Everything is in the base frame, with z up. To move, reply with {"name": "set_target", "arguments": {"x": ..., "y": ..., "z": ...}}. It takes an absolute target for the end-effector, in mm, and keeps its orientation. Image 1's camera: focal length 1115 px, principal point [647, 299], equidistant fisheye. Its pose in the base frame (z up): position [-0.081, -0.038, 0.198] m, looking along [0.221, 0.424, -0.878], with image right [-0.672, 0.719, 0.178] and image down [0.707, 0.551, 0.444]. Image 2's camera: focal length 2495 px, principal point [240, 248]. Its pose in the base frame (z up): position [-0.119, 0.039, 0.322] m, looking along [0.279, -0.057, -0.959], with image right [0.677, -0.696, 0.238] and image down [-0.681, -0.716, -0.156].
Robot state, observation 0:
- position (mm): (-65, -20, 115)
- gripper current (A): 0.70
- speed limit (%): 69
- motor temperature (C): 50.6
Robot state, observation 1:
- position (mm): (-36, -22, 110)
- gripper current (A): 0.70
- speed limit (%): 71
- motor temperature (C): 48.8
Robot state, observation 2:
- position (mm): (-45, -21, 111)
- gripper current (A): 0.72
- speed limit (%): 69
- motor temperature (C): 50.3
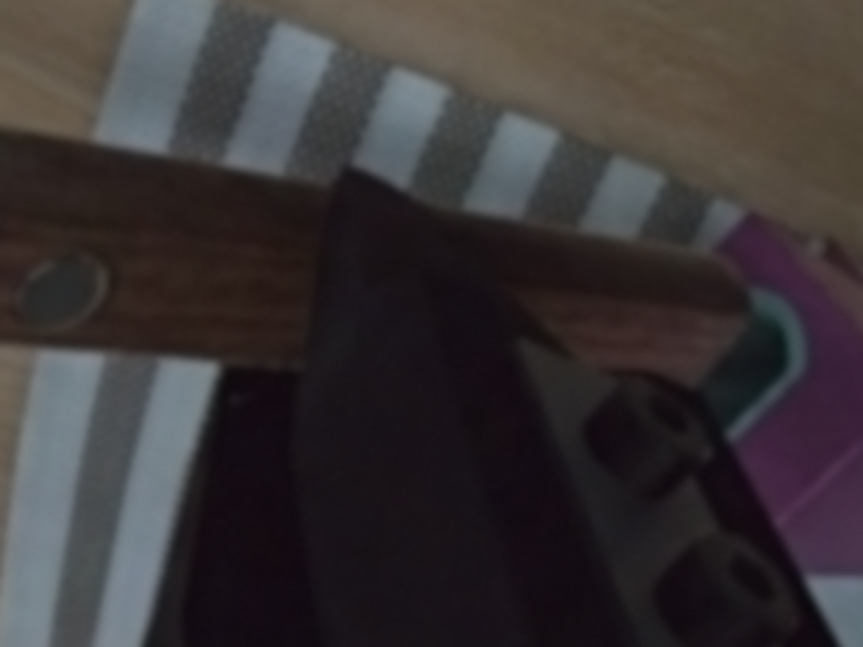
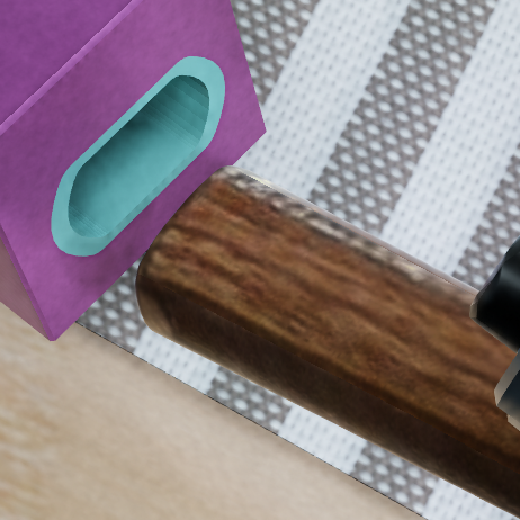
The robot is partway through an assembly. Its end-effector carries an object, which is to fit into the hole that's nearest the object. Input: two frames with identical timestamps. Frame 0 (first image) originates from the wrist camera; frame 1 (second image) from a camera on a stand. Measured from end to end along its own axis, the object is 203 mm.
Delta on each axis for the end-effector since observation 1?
(-9, 1, 1)
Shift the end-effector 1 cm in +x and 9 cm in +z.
{"name": "set_target", "arguments": {"x": -35, "y": -21, "z": 201}}
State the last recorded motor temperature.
50.3 C
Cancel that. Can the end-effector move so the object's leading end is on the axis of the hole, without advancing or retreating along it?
{"name": "set_target", "arguments": {"x": -41, "y": -19, "z": 113}}
